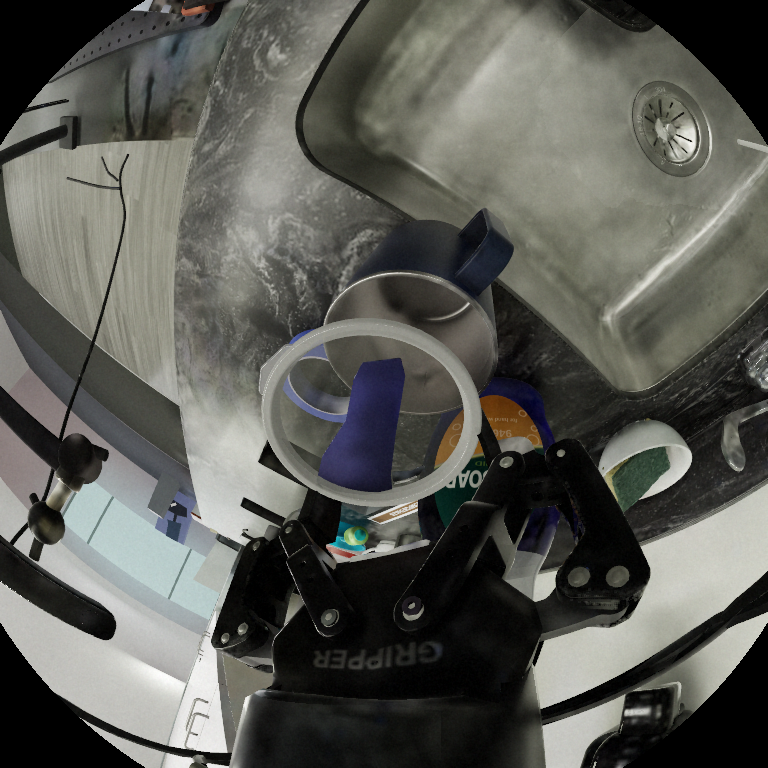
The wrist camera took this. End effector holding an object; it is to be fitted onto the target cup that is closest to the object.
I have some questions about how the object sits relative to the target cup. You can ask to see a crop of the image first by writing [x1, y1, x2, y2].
[240, 170, 610, 540]
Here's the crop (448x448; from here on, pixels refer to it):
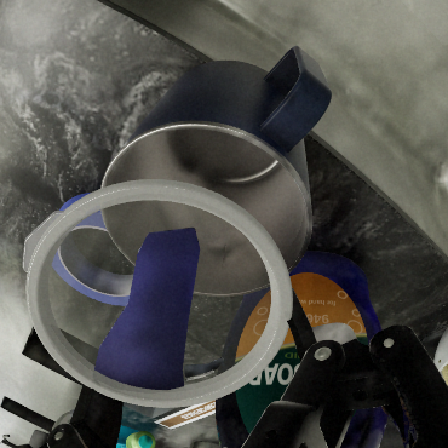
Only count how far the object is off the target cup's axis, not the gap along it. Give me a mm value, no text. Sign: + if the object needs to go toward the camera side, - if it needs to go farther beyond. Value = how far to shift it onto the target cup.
12
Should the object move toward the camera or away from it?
toward
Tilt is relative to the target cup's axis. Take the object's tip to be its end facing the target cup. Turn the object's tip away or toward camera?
toward
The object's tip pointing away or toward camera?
away
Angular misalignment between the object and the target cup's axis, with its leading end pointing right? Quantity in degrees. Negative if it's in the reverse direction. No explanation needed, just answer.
-6
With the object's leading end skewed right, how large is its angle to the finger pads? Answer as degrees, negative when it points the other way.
+1
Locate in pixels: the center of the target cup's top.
[201, 225]
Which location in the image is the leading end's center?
[154, 312]
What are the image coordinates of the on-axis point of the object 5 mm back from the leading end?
[153, 320]
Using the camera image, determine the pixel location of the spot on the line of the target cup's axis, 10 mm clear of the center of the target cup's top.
[196, 241]
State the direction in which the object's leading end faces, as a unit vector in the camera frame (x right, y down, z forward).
[0.05, -0.46, 0.89]
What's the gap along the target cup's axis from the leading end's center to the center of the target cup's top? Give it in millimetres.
39 mm
